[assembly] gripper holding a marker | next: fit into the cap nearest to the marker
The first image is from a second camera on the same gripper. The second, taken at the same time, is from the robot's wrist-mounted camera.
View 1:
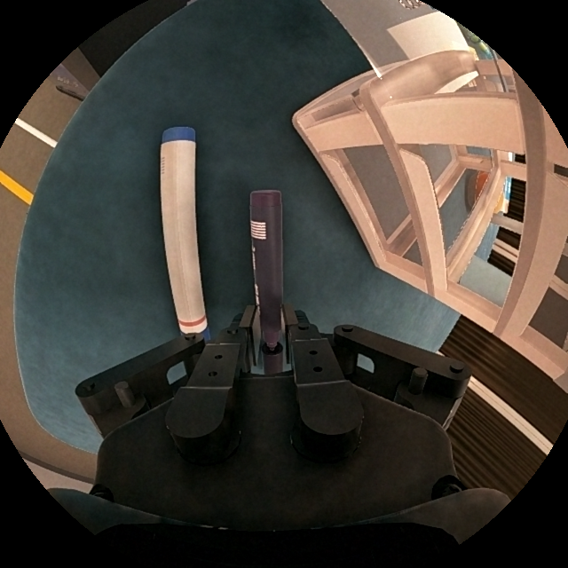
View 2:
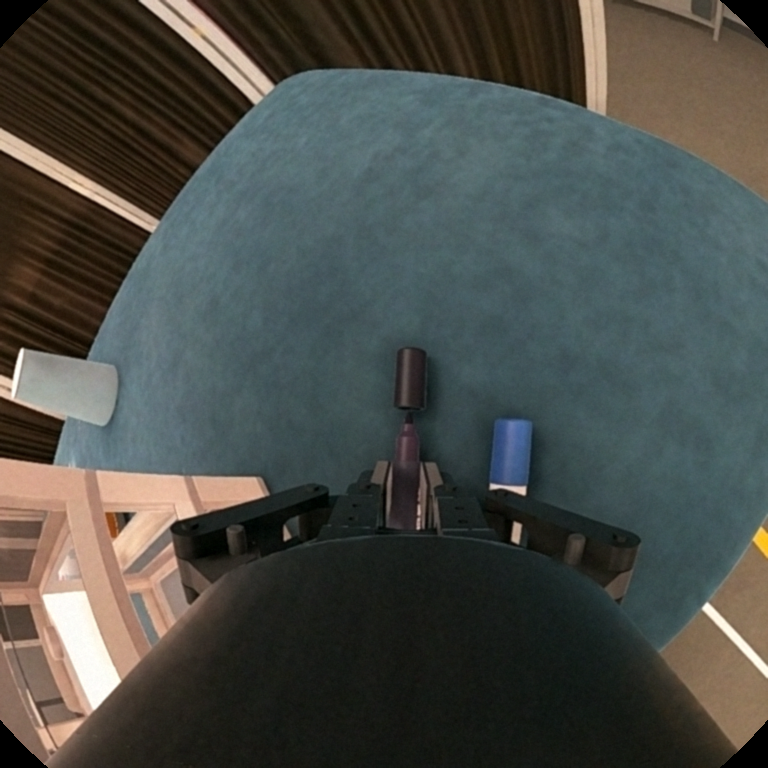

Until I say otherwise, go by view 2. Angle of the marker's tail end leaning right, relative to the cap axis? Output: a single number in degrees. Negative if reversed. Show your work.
Leading end at [409, 412]
50 mm back along its center line: [404, 509]
If it were straight, that would be at [403, 508]
The difference has a component of 0.4 px right
At about 1.97 px/mm, that's 0.4 / 1.97 = 0.2 mm
Its tail end leans asin(0.2 / 50) = 0° that way
Final answer: 0

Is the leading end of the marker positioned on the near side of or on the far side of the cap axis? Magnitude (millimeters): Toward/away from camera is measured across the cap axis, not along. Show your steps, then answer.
View 2: leading end at [409, 412], cap at [409, 408]
View 1: leading end at [272, 350], cap at [272, 347]
Let g be the gap along the axis, d the offset away from view 2's camera, and s the offset to the right in view 2
s ≈ 0.0 mm
In view 2 it looks 2.0 mm out along the axis: 0.99 g + 0.13 d = 2.0
In view 1 it looks -1.7 mm out along the axis: 0.73 g + 0.68 d = -1.7
Solving: g = 2.7 mm, d = -5.4 mm
Final answer: Near side, 5.4 mm

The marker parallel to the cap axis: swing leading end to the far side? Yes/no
No

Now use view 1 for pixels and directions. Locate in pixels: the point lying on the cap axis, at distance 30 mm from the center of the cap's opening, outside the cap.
[270, 317]

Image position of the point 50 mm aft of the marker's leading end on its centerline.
[269, 295]

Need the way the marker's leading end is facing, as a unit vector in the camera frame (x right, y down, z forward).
[0.00, 0.86, 0.51]

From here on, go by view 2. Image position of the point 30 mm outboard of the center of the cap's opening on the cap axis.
[406, 464]

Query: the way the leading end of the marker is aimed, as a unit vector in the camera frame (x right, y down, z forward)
[0.06, -0.96, 0.27]

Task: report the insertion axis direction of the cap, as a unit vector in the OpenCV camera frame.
[0.06, -0.98, 0.20]

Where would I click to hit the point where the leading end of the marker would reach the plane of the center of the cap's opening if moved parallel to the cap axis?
[409, 407]

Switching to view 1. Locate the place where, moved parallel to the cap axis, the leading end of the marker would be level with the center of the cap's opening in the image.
[272, 352]

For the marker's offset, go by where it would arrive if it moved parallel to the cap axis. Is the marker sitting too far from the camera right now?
No

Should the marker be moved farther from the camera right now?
Yes
